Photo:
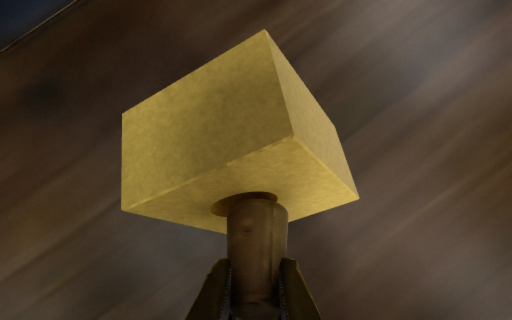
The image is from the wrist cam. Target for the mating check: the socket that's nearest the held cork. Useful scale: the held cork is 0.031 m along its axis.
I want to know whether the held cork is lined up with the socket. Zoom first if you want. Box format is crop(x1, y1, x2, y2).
crop(120, 100, 340, 320)
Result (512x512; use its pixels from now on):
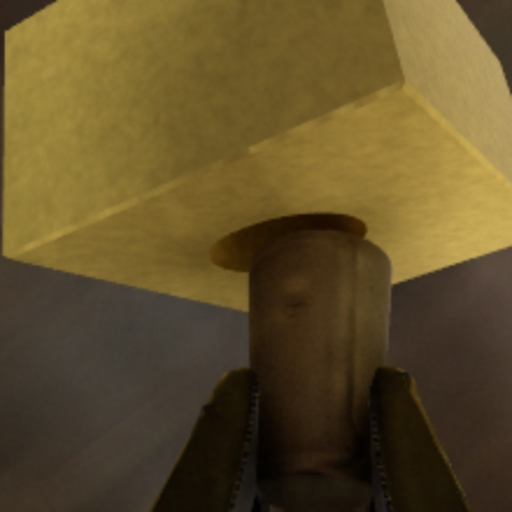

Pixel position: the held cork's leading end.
[320, 269]

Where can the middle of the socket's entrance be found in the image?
[288, 244]

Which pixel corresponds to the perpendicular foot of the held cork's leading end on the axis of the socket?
[293, 273]

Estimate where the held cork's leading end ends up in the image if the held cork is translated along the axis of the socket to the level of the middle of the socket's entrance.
[315, 240]

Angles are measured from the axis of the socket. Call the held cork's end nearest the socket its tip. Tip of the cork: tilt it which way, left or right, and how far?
11° to the left

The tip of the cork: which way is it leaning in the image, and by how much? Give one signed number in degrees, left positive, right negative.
-11°

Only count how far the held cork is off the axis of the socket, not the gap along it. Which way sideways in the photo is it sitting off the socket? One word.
right

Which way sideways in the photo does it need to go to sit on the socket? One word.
left

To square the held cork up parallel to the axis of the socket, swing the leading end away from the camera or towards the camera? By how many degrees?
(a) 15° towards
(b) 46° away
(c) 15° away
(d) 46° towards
a

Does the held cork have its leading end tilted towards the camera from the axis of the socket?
no
